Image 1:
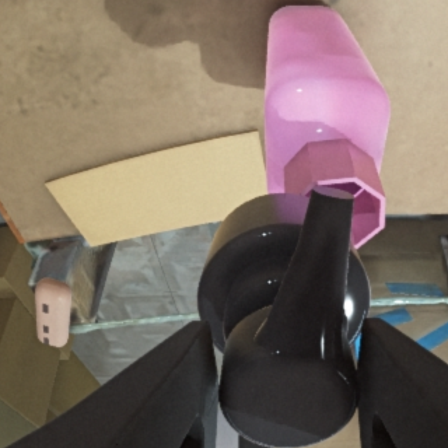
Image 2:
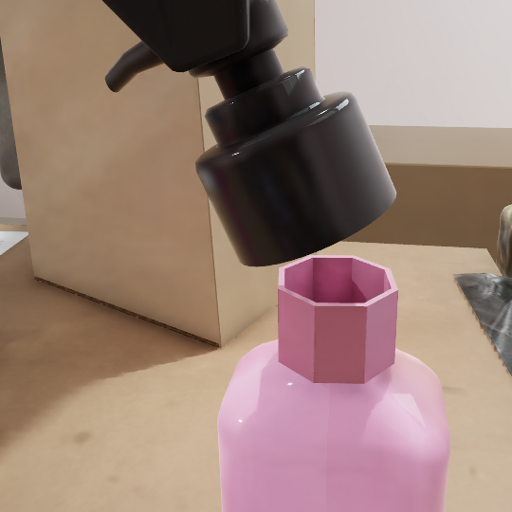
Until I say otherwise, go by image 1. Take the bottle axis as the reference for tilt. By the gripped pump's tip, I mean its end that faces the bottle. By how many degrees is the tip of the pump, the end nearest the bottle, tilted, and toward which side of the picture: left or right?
3° to the left
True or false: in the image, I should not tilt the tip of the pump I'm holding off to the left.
True
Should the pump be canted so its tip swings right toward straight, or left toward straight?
Right
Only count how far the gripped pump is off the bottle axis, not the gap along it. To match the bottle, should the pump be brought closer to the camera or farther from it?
Farther
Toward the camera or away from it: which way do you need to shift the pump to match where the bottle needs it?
Away
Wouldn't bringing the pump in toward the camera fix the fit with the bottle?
No
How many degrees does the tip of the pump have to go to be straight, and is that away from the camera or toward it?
24°, toward the camera
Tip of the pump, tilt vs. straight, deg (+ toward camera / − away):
-24°
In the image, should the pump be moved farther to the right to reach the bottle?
Yes
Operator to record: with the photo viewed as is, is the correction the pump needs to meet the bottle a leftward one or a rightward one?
Rightward
